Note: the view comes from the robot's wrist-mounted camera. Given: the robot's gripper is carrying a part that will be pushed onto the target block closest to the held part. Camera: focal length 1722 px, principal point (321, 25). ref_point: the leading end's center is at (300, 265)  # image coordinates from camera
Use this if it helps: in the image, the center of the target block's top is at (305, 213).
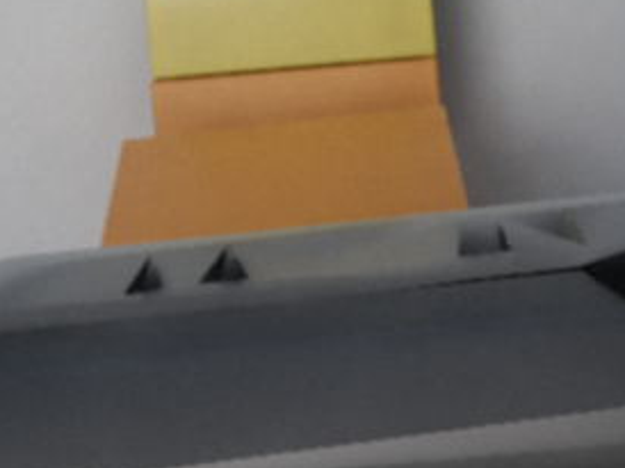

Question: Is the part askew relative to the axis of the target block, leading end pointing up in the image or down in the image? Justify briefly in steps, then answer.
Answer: Leading end at (300, 265)
10 mm back along its center line: (301, 304)
If it were straight, that would be at (296, 281)
The difference has a component of 23.0 px down in the image
At about 8.15 px/mm, that's 23.0 / 8.15 = 2.8 mm
Its back end leans asin(2.8 / 10) = 16° that way, so its leading end points up in the image
So: Up
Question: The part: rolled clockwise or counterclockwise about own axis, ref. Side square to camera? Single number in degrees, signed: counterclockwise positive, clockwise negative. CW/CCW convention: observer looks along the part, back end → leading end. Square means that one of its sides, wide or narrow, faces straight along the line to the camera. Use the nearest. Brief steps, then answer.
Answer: Across its leading end, its midline runs from (144, 282) to (457, 248)
Square to the camera, that would run from (143, 270) to (457, 261)
So it's rolled about 5° counterclockwise
So: 5
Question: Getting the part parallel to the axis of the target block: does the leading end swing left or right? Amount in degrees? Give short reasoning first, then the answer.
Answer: Leading end at (300, 265)
10 mm back along its center line: (301, 304)
If it were straight, that would be at (296, 281)
The difference has a component of 4.7 px right
At about 8.22 px/mm, that's 4.7 / 8.22 = 0.6 mm
Its back end leans asin(0.6 / 10) = 3° that way, so its leading end points left
So: 3 degrees right
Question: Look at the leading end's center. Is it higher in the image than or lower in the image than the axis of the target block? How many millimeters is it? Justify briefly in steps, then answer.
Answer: Leading end at (300, 265), target block at (305, 213)
Gap along the axis ≈ 21.9 mm
Pushed straight on, it lands at (308, 235)
Its miss has a component of 22.3 px down in the image
Scale that way ≈ 7.1 px/mm
Offset = 22.3 / 7.1 = 3.1 mm
So: 3.1 mm lower
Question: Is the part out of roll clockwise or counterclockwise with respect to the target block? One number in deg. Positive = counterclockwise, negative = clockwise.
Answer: 1
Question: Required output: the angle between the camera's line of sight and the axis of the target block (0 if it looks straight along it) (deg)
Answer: 10
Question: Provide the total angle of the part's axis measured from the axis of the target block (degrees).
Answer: 17
